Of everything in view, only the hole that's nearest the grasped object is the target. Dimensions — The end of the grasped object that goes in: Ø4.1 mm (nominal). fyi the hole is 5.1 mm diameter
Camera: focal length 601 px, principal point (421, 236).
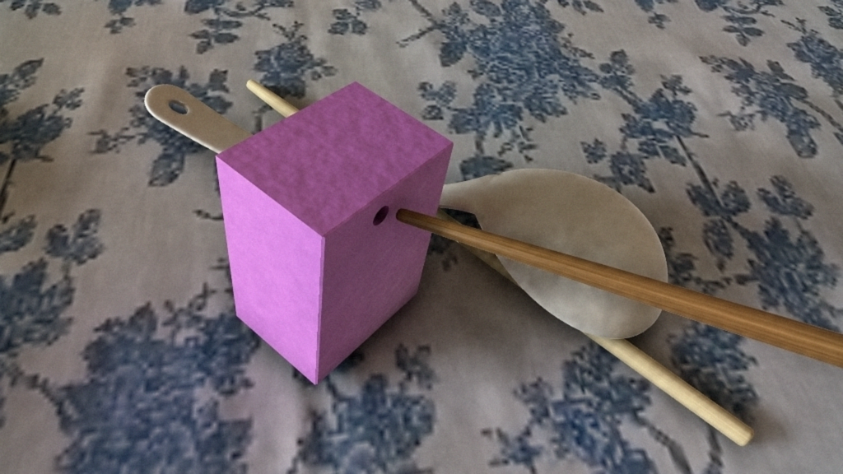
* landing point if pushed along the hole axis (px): (392, 210)

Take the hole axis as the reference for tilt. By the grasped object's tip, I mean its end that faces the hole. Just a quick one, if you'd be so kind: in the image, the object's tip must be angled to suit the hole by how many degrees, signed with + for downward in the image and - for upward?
-16.8°

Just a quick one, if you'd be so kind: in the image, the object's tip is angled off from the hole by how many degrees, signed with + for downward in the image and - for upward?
+16.8°
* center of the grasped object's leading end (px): (397, 213)

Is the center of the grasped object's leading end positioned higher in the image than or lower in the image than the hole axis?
higher

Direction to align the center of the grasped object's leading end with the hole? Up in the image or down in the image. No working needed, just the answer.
down
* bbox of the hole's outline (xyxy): [373, 205, 388, 225]
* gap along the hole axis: 1.5 mm
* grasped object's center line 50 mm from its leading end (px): (626, 284)
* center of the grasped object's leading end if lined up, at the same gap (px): (386, 219)

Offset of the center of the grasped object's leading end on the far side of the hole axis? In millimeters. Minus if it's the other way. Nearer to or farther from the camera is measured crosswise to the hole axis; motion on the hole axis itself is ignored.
3.7
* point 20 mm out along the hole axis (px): (453, 267)
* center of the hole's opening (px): (381, 215)
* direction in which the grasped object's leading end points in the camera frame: [-0.91, -0.29, 0.31]
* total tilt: 16.9°
